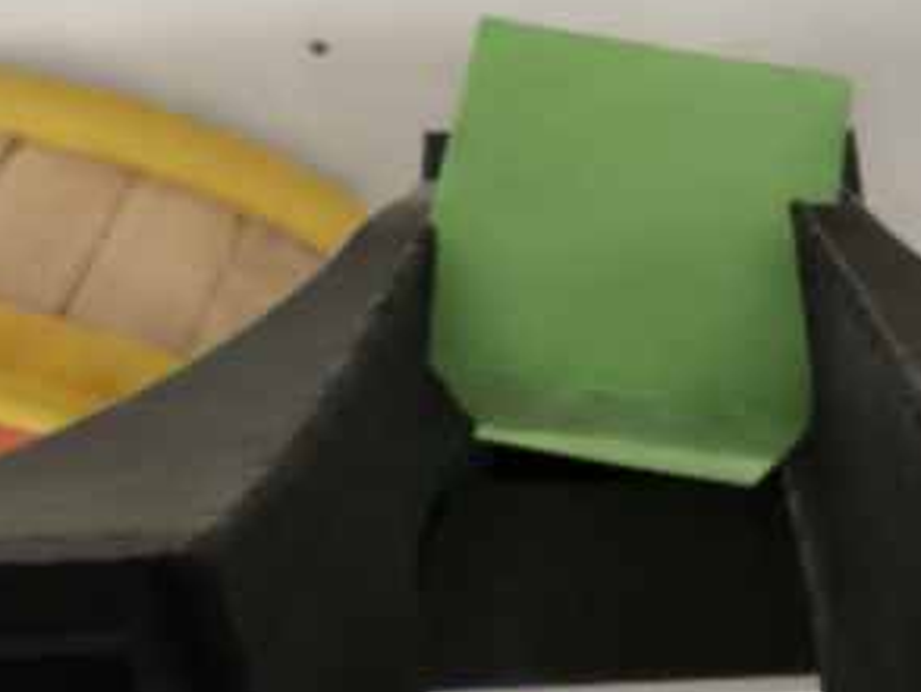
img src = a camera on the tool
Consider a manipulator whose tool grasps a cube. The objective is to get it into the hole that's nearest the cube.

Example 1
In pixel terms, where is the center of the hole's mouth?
(643, 328)
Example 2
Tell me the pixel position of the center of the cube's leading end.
(627, 320)
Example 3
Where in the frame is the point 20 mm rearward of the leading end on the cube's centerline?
(628, 261)
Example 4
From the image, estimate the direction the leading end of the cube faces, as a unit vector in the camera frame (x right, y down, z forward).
[-0.04, 0.30, 0.95]
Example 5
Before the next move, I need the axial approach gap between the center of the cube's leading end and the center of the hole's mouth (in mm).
2 mm
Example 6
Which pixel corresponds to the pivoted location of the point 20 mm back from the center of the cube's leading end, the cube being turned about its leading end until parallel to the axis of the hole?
(630, 243)
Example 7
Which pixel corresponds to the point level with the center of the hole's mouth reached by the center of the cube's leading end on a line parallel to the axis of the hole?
(627, 326)
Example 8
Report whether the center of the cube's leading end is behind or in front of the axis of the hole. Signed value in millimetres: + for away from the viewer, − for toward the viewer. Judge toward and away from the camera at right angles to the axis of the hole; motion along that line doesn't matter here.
0
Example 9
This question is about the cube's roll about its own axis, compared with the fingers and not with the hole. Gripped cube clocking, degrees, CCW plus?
-11°
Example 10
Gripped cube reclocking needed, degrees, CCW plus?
+11°
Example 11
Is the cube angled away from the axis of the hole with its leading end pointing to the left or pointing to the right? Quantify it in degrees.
0 deg
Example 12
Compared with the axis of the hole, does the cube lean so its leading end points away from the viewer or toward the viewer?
Away
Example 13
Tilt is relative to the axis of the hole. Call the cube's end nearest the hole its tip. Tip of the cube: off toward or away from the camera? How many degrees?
Away, 6°
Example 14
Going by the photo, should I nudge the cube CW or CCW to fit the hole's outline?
Nudge it 11° CCW.
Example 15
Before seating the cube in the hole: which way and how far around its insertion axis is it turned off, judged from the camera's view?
clockwise 11°
